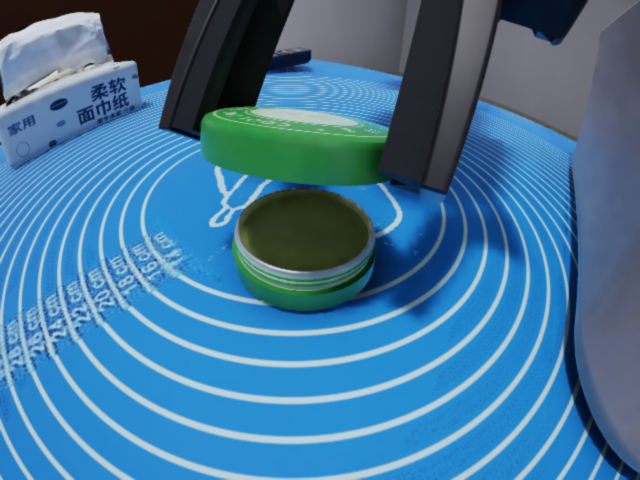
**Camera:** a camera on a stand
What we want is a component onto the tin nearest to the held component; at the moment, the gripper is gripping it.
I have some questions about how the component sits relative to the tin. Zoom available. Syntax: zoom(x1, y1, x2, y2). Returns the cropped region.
zoom(50, 30, 410, 390)
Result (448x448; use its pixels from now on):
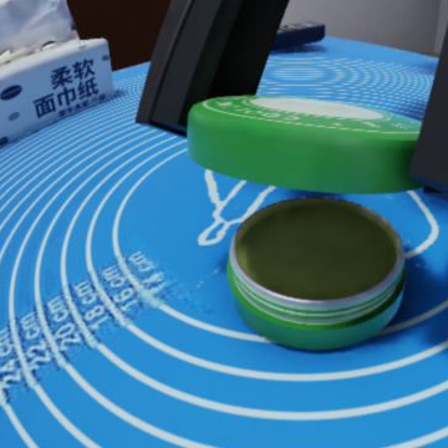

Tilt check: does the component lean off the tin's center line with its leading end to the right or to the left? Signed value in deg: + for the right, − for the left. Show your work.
Leading end at (311,152)
10 mm back along its center line: (317,101)
If it were straight, that would be at (312,102)
The difference has a component of 5.0 px to the right
At about 5.55 px/mm, that's 5.0 / 5.55 = 0.9 mm
Its rear end leans asin(0.9 / 10) = 5° that way, so its leading end points to the left
=> -5

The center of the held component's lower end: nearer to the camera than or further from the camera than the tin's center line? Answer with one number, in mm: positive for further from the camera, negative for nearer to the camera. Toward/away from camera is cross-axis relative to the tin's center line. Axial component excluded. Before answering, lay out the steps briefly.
Leading end at (311,152), tin at (317,240)
Gap along the axis ≈ 24.0 mm
Pushed straight on, it lands at (309,251)
Its miss has a component of 11.7 px nearer to the camera
Scale that way ≈ 2.69 px/mm
Offset = 11.7 / 2.69 = 4.3 mm
=> -4.3

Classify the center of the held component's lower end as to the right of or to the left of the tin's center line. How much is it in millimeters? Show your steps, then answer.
Leading end at (311,152), tin at (317,240)
Gap along the axis ≈ 24.0 mm
Pushed straight on, it lands at (309,251)
Its miss has a component of 7.5 px to the left
Scale that way ≈ 4.37 px/mm
Offset = 7.5 / 4.37 = 1.7 mm
=> 1.7 mm left

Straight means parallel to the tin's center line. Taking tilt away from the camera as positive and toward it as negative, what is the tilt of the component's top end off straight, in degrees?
+11°

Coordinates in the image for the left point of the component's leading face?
(192,143)

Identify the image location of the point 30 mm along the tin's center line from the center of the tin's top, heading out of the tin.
(321,116)

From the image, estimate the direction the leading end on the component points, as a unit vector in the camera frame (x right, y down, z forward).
[-0.13, 0.87, 0.48]

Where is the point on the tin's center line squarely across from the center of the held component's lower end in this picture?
(320,144)
